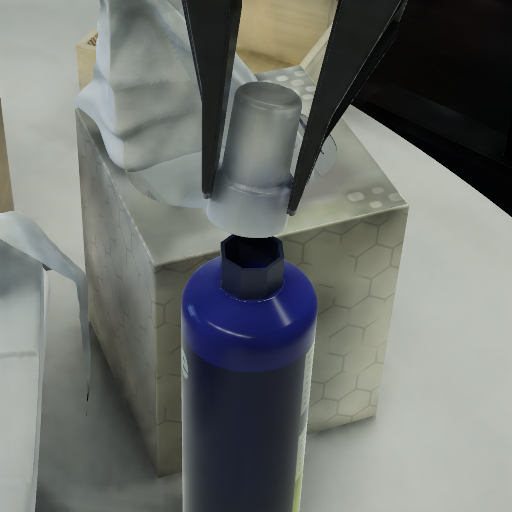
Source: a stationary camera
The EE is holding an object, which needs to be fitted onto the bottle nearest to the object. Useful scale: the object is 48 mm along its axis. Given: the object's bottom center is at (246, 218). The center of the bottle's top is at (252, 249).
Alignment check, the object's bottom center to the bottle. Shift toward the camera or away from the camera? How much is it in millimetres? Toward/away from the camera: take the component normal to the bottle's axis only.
4.8 mm toward

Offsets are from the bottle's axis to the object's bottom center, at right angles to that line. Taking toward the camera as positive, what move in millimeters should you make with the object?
4.8 mm

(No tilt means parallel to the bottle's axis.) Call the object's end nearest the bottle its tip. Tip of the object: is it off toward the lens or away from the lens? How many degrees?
Toward the lens, 11°

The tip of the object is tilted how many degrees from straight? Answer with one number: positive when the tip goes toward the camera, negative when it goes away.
+11°

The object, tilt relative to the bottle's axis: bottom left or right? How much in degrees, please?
7° left

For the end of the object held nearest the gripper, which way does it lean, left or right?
right
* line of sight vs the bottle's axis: 49°
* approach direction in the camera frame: [-0.03, 0.76, 0.65]
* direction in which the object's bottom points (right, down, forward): [-0.16, 0.86, 0.49]
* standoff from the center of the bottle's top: 10.5 mm
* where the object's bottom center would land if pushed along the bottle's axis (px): (245, 240)
